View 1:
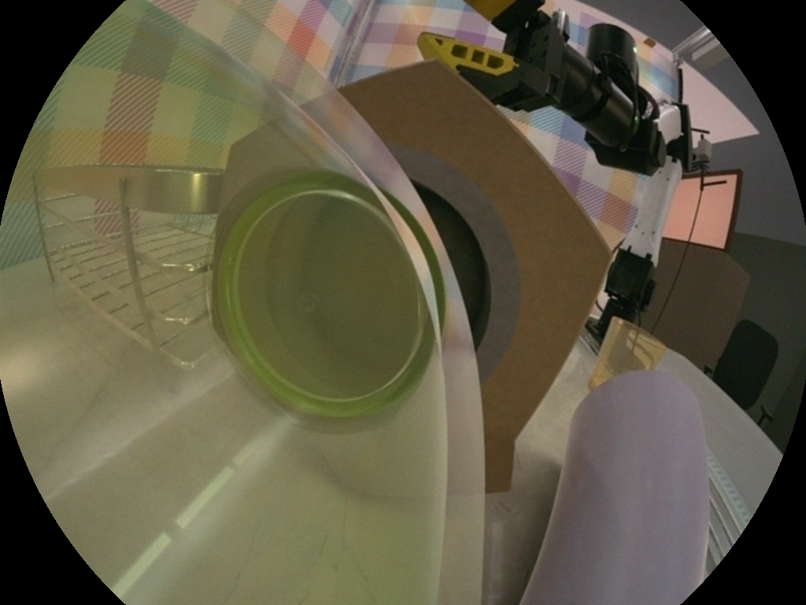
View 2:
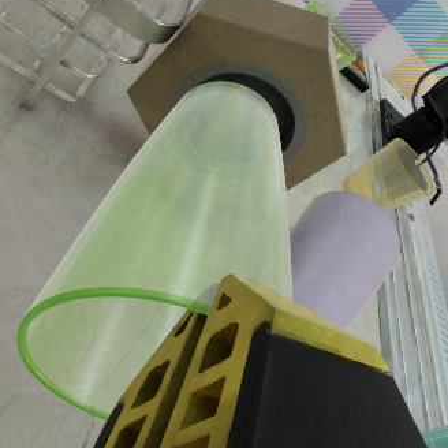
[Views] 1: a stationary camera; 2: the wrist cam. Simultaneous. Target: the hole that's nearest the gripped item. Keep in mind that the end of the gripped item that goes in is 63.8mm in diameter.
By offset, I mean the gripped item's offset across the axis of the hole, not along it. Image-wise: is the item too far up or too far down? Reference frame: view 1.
Too far up
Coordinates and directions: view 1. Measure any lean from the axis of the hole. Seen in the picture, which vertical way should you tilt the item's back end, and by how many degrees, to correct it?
Down, 3.6°
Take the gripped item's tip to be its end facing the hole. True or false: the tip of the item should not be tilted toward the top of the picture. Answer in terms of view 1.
False
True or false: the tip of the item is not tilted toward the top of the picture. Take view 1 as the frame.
True
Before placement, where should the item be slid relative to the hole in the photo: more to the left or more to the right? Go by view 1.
It should be slid more to the right.
